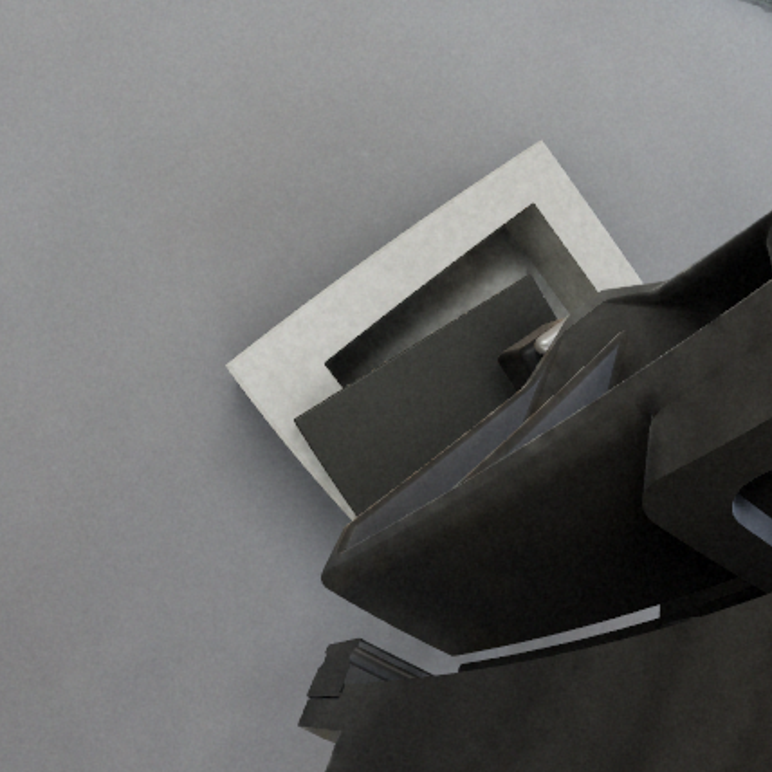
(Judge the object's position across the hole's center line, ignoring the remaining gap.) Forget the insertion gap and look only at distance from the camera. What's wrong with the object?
Too close to the camera.
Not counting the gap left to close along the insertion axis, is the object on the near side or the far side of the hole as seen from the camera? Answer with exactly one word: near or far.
near
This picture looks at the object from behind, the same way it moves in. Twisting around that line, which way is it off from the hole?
Clockwise.
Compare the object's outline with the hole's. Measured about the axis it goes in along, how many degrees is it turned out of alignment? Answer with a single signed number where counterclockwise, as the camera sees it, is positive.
-8 degrees
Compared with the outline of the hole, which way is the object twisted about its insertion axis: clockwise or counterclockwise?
It's twisted clockwise.
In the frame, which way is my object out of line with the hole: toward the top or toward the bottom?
bottom
